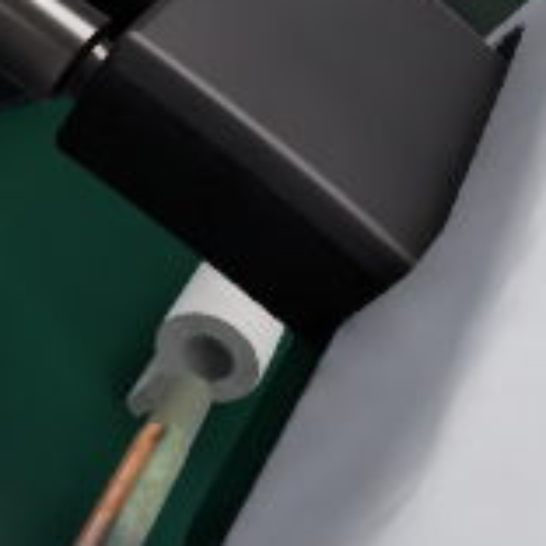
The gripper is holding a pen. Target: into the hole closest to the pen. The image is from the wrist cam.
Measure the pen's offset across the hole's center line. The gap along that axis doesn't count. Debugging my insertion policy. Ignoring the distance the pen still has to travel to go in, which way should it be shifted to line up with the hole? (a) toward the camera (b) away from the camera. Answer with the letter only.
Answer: b

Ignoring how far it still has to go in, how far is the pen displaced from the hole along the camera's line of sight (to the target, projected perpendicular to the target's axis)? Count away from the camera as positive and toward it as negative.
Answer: -7.2 mm

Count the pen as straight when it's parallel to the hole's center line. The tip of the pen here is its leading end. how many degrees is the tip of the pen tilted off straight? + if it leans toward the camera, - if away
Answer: -3°
